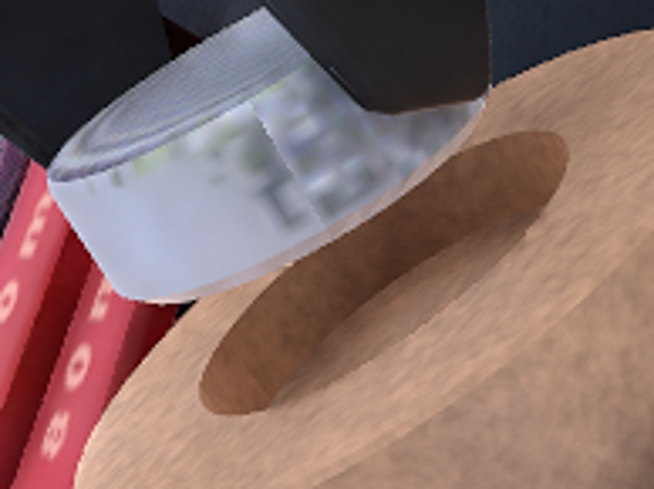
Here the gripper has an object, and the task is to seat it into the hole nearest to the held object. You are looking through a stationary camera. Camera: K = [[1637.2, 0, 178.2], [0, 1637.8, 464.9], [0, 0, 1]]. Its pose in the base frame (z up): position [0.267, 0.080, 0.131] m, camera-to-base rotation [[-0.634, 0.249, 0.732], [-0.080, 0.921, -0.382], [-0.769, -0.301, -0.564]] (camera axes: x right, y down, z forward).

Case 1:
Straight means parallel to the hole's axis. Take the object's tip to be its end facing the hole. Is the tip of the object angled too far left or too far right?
Too far left

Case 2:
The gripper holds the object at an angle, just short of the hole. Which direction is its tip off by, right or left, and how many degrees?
Left, 7.1 degrees

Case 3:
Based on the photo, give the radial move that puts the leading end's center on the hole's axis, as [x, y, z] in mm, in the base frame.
[-1.9, 0.6, 0.3]

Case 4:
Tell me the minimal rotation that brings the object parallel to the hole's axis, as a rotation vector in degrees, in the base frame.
[-4, 5, 3]

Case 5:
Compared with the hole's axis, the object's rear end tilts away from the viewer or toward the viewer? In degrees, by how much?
0.8 degrees toward

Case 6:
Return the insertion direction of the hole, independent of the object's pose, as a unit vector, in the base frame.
[0.03, 0.51, -0.86]
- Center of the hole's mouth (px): (374, 269)
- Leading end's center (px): (304, 195)
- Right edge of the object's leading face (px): (494, 85)
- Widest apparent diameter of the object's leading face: 426 px
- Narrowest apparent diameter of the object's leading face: 105 px
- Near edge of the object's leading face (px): (338, 243)
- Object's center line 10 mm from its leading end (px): (249, 94)
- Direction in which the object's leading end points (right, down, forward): [0.50, 0.80, 0.34]

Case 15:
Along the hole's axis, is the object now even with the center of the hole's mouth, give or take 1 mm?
No
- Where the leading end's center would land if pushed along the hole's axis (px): (361, 272)
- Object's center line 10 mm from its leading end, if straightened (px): (236, 102)
